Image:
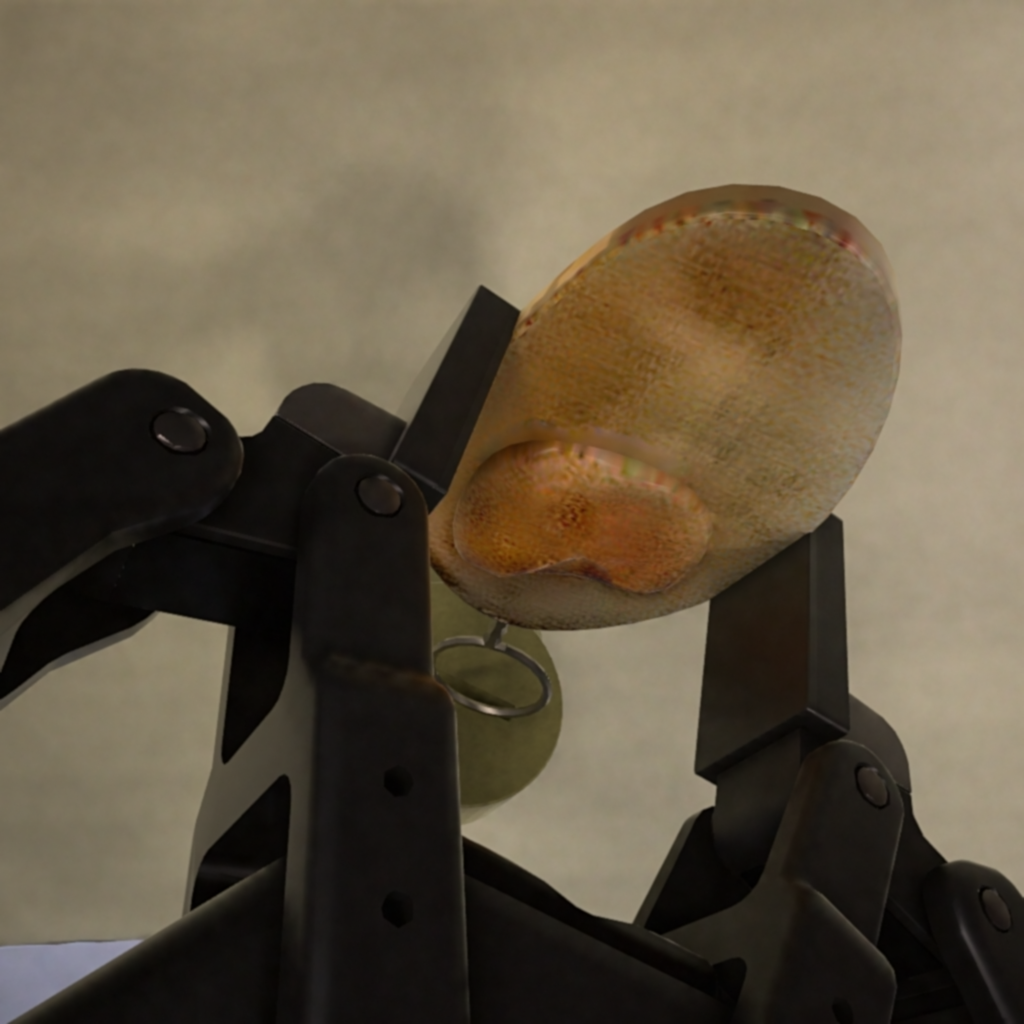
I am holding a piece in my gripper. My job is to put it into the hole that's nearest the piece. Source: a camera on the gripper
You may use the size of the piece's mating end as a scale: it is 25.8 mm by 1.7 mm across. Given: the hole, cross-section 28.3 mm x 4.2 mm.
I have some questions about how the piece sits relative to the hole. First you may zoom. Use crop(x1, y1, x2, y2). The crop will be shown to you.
crop(230, 420, 660, 850)
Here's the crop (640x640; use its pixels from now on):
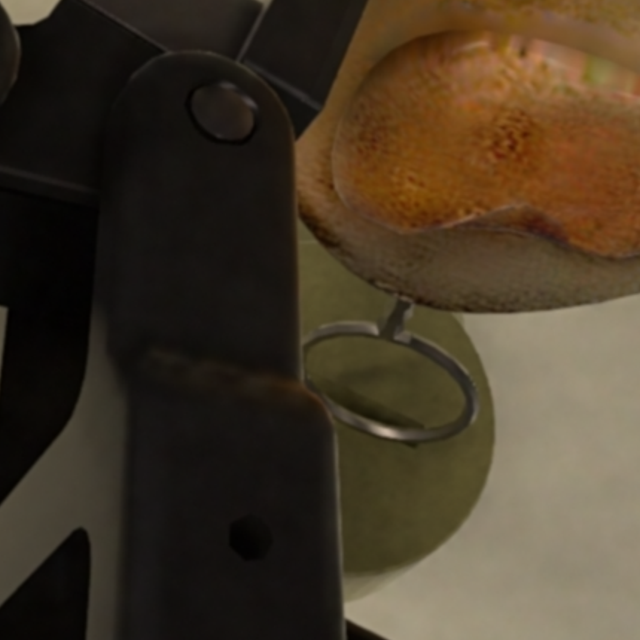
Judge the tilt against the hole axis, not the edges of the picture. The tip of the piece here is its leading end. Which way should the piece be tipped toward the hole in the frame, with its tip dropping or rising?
rising
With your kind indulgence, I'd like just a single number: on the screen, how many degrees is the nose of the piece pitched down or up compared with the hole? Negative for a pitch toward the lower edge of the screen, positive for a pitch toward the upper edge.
-3°
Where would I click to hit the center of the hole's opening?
x=336, y=397
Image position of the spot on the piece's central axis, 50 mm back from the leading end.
x=514, y=250
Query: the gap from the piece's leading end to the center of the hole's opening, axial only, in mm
2.8 mm
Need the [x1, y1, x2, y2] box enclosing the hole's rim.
[241, 343, 427, 451]
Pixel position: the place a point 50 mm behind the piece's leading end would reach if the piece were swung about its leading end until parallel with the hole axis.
x=494, y=263
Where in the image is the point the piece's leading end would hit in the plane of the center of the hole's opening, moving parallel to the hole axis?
x=340, y=429
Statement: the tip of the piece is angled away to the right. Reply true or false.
false
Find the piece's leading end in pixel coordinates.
x=347, y=422
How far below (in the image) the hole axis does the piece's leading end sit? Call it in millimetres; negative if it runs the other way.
4.7
